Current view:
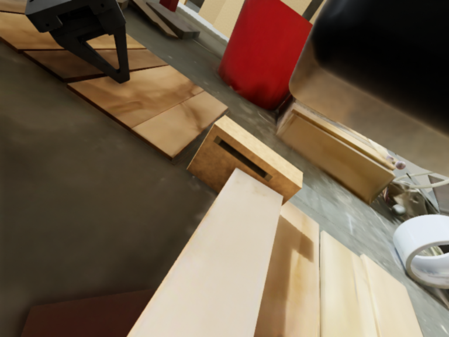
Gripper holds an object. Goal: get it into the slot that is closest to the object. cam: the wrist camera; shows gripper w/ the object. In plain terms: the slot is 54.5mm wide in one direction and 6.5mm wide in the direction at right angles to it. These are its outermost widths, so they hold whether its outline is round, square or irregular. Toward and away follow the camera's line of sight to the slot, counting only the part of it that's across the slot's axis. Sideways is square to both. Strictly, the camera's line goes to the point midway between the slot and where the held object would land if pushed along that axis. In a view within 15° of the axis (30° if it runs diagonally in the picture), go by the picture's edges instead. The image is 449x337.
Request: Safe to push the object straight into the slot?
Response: Not yet. Turn the object 6.5° clockwise, as seen from its rear end. Move the object 23.7 mm left and 15.4 mm toward the camera. Then slide it straight in.
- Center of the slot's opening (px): [242, 158]
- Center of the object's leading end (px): [258, 183]
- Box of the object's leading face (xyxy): [234, 167, 283, 199]
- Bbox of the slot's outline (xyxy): [218, 139, 267, 178]
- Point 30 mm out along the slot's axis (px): [233, 173]
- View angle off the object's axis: 31.5°
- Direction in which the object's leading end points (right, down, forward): [0.33, -0.43, 0.84]
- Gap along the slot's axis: 1.7 mm
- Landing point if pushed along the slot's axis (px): [258, 182]
